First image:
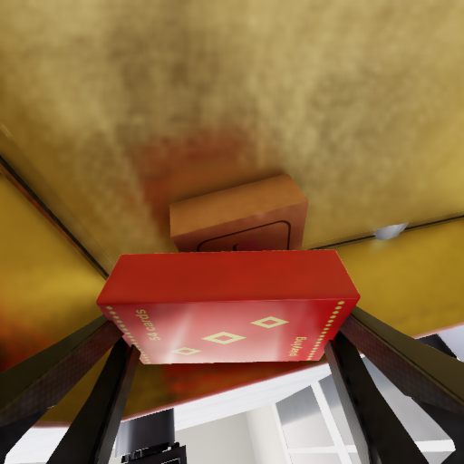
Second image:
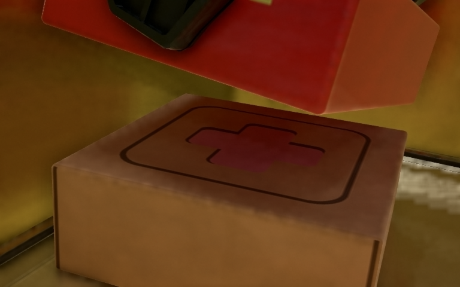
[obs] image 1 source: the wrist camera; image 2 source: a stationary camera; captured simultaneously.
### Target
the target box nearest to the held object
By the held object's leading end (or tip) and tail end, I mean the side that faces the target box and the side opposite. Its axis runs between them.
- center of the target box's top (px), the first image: (247, 259)
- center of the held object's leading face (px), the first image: (229, 290)
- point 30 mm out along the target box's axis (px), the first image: (267, 317)
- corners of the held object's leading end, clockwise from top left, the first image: (120, 252), (336, 248), (307, 317), (154, 320)
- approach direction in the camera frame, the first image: [-0.22, -0.70, 0.68]
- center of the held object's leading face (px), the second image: (266, 72)
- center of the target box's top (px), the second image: (255, 143)
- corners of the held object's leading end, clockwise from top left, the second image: (37, 22), (241, 52), (413, 105), (320, 117)
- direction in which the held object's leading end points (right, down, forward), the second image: [-0.26, 0.94, 0.21]
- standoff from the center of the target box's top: 12.4 mm
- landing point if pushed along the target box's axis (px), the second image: (260, 125)
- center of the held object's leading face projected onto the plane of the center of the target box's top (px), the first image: (224, 269)
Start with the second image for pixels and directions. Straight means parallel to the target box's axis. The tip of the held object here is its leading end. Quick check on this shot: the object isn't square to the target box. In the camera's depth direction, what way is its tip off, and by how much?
Toward the camera, 8°
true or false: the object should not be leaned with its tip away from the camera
false
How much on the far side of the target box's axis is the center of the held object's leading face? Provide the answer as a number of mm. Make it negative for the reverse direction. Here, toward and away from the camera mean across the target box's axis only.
12.9
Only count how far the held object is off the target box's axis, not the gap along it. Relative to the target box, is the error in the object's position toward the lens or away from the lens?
Away from the lens
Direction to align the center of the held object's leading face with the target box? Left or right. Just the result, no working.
left
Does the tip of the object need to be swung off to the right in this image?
Yes.
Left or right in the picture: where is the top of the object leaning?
Right
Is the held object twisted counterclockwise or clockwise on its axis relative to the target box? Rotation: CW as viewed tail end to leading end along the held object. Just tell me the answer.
clockwise
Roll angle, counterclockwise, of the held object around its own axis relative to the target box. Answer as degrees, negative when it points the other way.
-8
